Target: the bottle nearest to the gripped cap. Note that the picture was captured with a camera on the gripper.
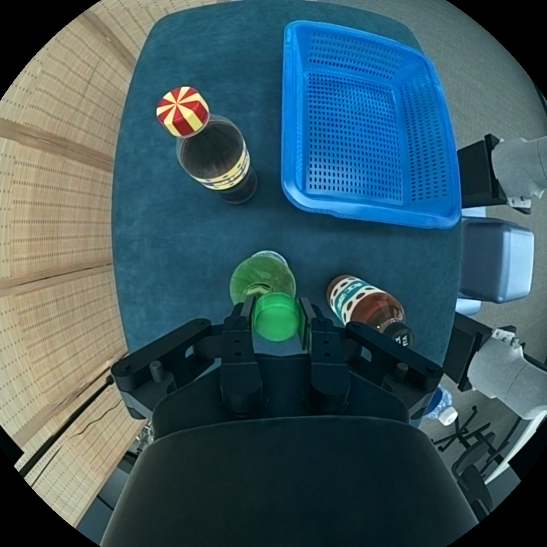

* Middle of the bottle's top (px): (257,307)
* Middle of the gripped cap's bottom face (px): (276,309)
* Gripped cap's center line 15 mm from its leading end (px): (276,321)
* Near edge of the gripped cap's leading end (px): (279,290)
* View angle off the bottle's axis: 18.2 degrees
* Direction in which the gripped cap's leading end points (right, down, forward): [0.00, -0.38, 0.93]
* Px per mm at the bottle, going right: 1.4
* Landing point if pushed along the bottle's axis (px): (276,307)
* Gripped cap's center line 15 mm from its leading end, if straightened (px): (276,317)
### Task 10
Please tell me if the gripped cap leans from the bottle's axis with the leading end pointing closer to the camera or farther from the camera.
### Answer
Closer
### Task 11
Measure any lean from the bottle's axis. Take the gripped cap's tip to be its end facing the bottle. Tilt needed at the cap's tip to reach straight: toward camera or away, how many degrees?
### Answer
Away, 13.3°
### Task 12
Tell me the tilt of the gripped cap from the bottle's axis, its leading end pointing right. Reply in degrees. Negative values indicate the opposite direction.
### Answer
-2.1
